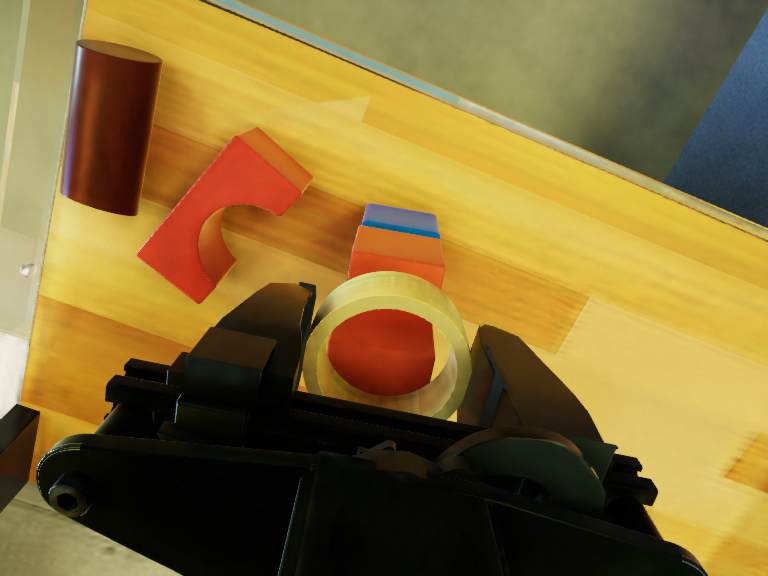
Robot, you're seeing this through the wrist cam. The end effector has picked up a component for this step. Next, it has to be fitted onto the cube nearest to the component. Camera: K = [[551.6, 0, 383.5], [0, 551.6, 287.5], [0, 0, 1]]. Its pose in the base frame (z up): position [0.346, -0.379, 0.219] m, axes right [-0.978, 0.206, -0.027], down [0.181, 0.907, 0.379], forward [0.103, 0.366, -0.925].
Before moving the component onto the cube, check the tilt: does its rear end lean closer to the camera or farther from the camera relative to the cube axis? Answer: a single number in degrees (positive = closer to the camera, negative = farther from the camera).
-1

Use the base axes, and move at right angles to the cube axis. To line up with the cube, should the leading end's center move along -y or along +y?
+y

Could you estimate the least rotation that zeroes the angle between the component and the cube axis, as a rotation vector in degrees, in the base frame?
[1, 0, 0]

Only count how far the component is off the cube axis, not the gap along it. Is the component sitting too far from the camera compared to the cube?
No

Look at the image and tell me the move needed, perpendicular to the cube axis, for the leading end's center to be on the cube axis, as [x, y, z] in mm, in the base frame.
[7.0, 15.7, 0.0]

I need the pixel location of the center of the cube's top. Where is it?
(374, 395)

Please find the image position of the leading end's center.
(387, 342)

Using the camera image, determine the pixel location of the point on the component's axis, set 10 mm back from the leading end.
(387, 361)

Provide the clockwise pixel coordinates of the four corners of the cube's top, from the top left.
(328, 340), (437, 357), (417, 445), (316, 430)

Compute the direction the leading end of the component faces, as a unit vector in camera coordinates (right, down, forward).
[0.03, -0.39, 0.92]

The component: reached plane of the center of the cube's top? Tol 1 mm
yes

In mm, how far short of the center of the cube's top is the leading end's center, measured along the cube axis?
1 mm

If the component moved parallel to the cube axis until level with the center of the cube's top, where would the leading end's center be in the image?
(387, 341)

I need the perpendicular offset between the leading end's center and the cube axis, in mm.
17
